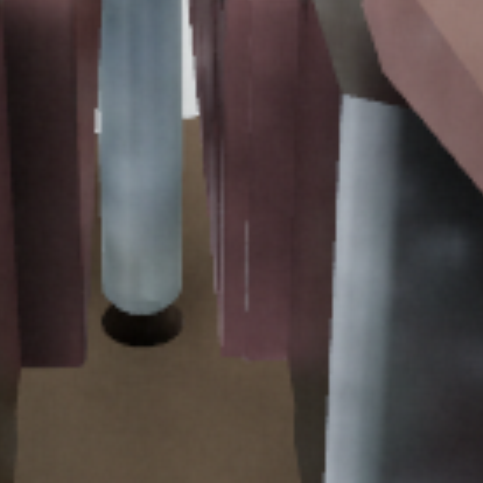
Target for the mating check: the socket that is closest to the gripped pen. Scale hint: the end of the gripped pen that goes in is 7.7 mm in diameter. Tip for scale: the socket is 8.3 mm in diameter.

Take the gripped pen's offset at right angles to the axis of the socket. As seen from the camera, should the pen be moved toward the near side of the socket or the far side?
far
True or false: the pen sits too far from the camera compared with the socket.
False
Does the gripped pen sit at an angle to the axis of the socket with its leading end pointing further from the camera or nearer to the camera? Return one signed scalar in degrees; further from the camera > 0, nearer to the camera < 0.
4.3
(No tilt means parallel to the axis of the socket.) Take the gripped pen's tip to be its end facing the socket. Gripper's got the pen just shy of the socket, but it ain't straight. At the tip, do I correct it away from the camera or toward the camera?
Toward
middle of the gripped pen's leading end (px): (142, 294)
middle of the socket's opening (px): (142, 320)
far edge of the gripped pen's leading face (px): (142, 268)
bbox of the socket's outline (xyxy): [101, 296, 184, 347]
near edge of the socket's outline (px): (142, 347)
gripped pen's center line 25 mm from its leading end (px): (140, 75)
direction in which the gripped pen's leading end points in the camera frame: [0.00, 0.91, 0.42]
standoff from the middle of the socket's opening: 5.0 mm
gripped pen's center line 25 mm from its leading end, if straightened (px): (143, 65)
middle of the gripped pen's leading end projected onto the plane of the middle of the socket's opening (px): (142, 336)
